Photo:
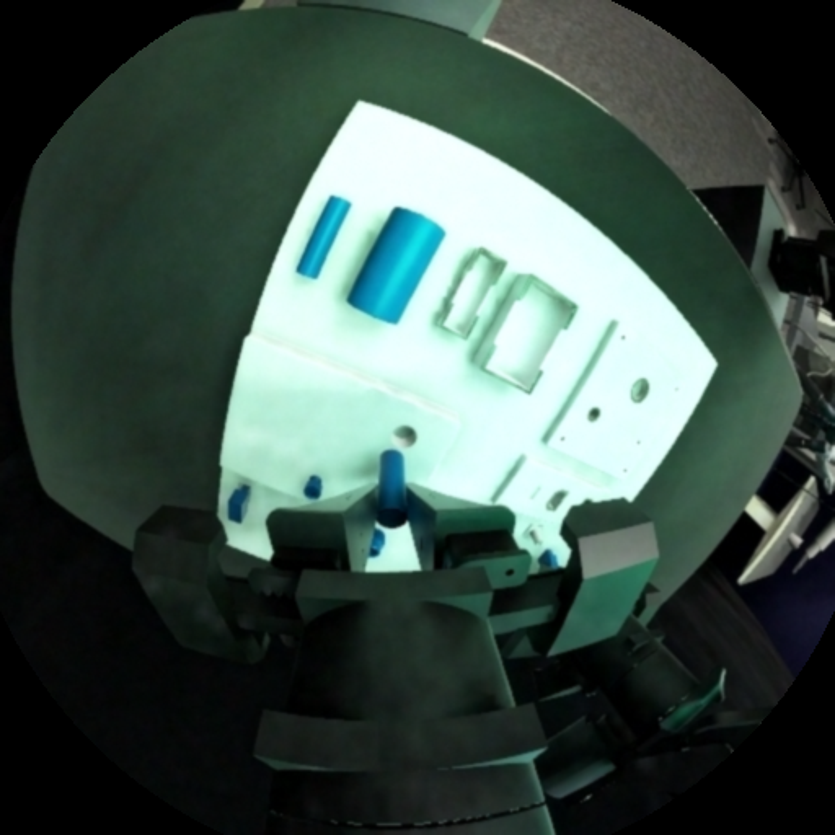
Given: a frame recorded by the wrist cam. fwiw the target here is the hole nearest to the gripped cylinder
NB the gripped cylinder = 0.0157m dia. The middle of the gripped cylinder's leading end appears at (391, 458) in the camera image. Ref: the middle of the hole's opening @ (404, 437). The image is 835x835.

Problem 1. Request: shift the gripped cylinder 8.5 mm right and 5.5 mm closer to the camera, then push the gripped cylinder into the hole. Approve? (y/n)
No. Tilt the gripped cylinder's back end 5.7° closer to the camera, pivoting on its leading end. Then make that move, and push it straight in.
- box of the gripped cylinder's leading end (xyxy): [379, 448, 404, 468]
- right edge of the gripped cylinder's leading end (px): (404, 458)
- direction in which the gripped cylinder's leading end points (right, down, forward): [-0.06, -0.51, 0.85]
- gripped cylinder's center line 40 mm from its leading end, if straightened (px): (392, 500)
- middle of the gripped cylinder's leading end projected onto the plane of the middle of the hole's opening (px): (391, 445)
